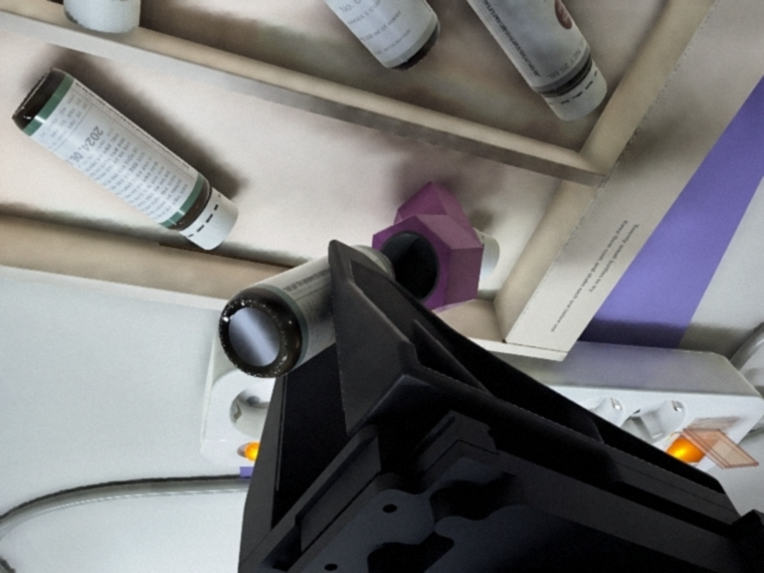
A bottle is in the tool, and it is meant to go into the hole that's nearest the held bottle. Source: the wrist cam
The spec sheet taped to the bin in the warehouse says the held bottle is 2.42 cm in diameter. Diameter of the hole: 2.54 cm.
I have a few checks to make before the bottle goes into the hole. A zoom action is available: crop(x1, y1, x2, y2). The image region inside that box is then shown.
crop(200, 140, 620, 560)
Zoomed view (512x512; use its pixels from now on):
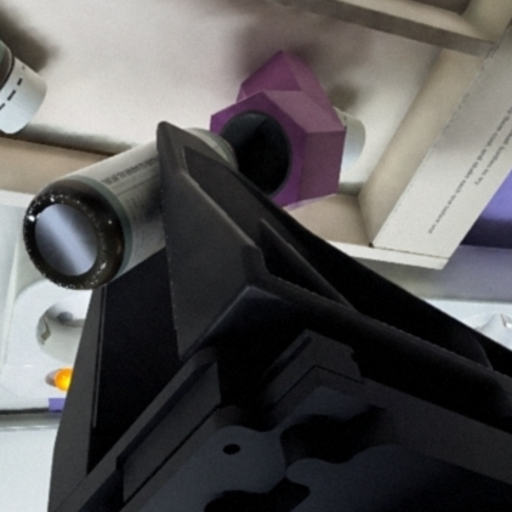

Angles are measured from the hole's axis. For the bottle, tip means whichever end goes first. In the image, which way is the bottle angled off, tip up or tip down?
Tip up

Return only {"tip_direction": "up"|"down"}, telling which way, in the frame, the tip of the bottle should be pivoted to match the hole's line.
{"tip_direction": "down"}

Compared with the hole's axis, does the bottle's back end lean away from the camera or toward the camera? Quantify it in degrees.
9.6 deg toward
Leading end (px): [212, 163]
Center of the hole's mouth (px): [252, 156]
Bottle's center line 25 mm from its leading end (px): [170, 185]
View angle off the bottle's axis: 28.9 deg
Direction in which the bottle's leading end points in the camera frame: [0.42, -0.24, 0.88]
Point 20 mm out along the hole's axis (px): [213, 160]
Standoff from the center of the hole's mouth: 19.8 mm
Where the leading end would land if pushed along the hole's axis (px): [251, 159]
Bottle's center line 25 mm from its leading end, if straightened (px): [154, 169]
